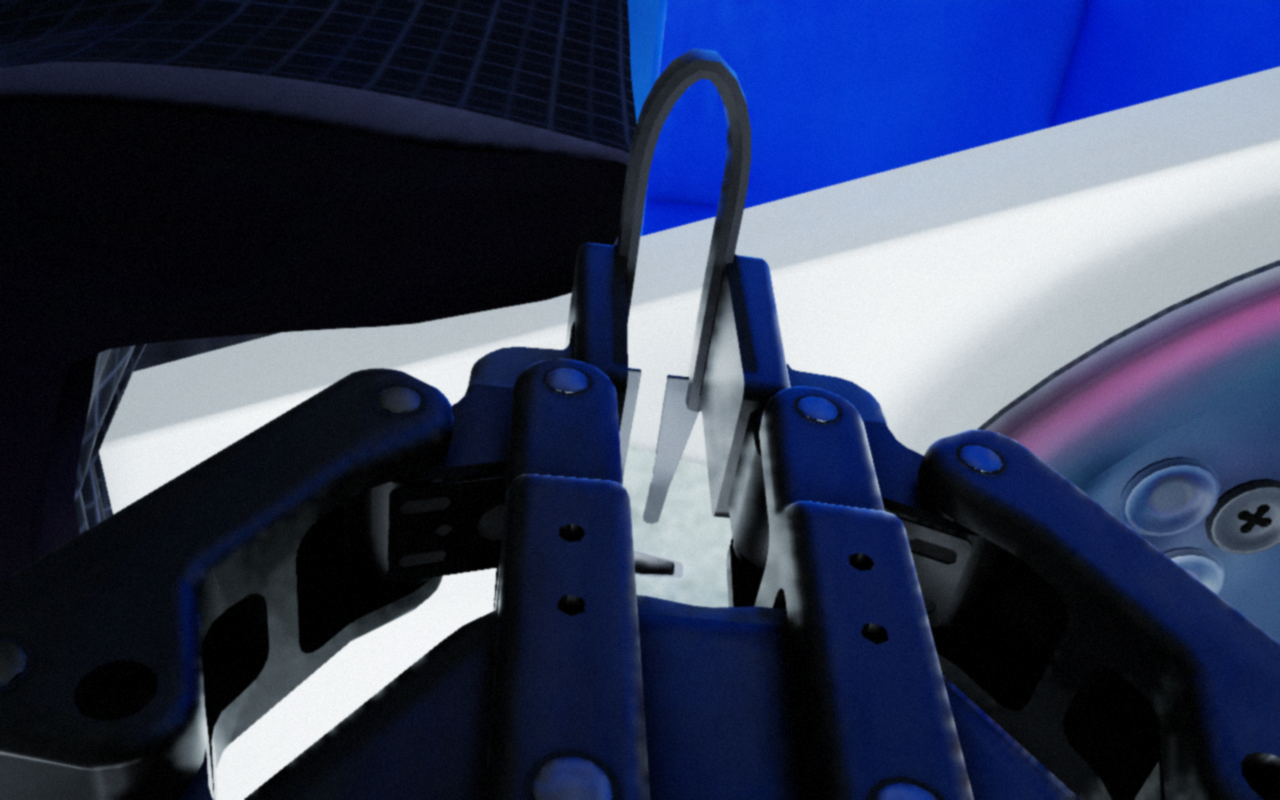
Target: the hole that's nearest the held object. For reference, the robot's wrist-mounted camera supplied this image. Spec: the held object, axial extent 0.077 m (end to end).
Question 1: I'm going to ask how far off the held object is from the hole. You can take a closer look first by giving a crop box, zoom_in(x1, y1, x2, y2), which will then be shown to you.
zoom_in(410, 270, 820, 680)
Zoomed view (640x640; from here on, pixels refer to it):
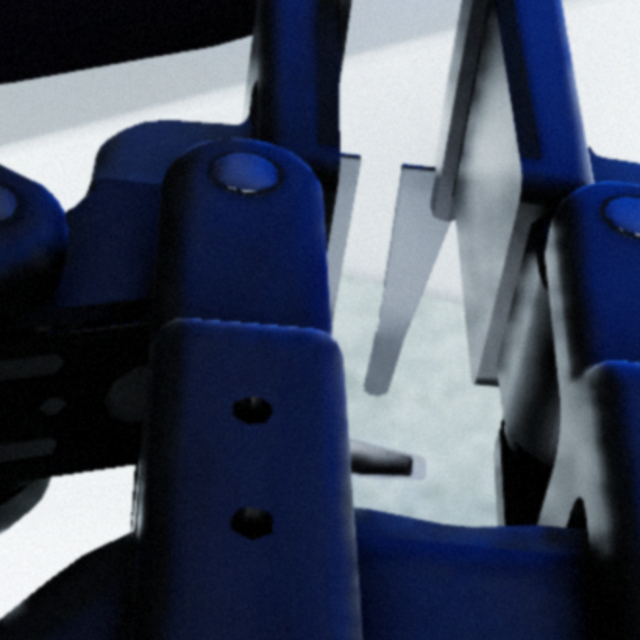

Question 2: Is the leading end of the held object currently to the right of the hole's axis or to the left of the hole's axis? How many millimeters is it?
Left, 2 mm

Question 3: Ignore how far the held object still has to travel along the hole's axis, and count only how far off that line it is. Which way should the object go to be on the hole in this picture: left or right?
right

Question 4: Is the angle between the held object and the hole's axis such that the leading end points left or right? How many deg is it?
Right, 7°

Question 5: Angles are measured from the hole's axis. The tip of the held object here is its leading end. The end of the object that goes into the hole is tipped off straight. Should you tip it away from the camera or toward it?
away

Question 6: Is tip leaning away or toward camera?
toward

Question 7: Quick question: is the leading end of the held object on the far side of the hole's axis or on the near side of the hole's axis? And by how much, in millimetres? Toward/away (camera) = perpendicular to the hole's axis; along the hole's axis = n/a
Near side, 2 mm

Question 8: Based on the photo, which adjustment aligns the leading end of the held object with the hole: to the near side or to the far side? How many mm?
Far side, 2 mm
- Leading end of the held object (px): (344, 388)
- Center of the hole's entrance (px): (338, 453)
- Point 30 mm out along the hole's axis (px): (409, 239)
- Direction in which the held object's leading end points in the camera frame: [-0.14, 0.87, 0.48]
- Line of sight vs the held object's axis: 55°
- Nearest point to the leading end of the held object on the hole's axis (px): (361, 384)
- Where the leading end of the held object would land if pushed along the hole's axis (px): (321, 458)
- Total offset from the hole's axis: 2 mm
